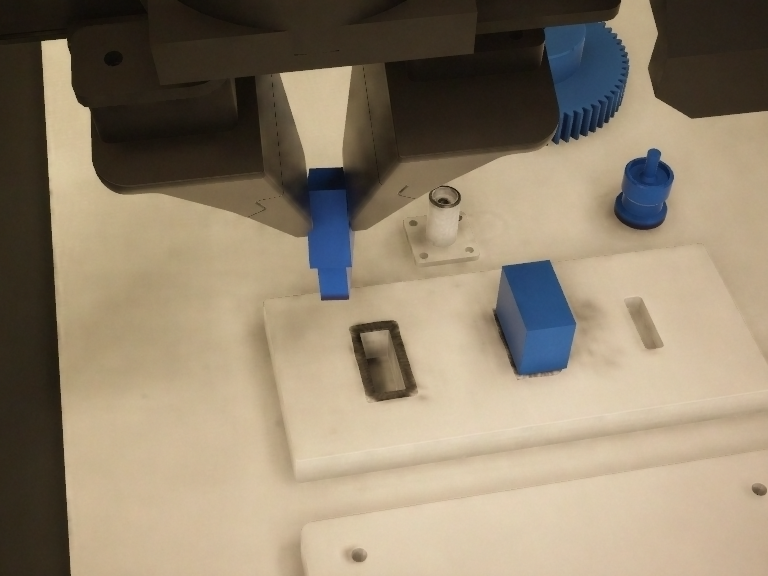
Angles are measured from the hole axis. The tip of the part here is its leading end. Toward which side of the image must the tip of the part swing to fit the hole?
Left
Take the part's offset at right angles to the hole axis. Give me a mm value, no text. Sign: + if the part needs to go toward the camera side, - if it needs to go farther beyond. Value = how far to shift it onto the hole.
10
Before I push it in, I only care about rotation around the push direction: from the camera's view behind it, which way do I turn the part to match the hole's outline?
Counterclockwise
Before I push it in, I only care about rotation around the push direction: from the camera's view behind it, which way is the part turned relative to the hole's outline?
Clockwise
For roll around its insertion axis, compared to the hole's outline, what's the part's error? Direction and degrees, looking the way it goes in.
Clockwise 14°
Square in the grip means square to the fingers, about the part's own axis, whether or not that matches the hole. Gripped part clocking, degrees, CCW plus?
-8°
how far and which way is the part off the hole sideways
11 mm left
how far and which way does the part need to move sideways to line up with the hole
11 mm right
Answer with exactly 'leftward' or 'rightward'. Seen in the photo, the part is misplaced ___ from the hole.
leftward
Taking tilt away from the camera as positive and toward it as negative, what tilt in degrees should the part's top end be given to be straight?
-11°
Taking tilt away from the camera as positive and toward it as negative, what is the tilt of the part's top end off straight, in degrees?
+11°
